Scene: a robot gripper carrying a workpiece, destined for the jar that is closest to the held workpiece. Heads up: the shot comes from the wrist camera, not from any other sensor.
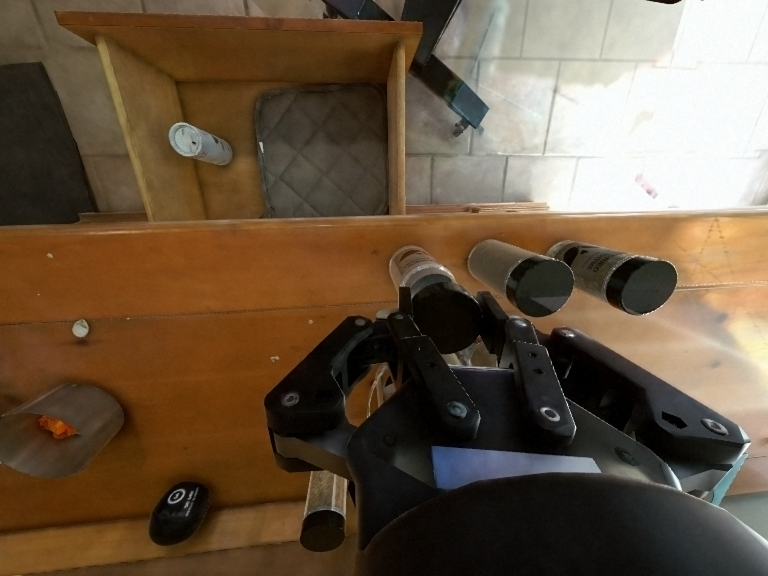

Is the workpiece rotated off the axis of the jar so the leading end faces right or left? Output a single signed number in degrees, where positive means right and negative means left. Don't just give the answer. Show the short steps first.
Leading end at (442, 314)
10 mm back along its center line: (444, 322)
If it were straight, that would be at (447, 321)
The difference has a component of 2.4 px left
At about 1.64 px/mm, that's 2.4 / 1.64 = 1.5 mm
Its rear end leans asin(1.5 / 10) = 9° that way, so its leading end points right
Answer: 9
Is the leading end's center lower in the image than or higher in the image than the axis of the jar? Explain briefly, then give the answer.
Leading end at (442, 314), jar at (433, 299)
Gap along the axis ≈ 18.7 mm
Pushed straight on, it lands at (434, 302)
Its miss has a component of 2.8 px toward the bottom of the picture
Scale that way ≈ 1.33 px/mm
Offset = 2.8 / 1.33 = 2.1 mm
Answer: Lower
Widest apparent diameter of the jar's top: 58 px
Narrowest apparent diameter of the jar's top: 51 px
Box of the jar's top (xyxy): [404, 271, 461, 325]
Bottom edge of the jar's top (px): (431, 325)
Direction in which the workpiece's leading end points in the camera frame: [0.05, -0.40, 0.91]
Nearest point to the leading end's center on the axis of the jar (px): (441, 311)
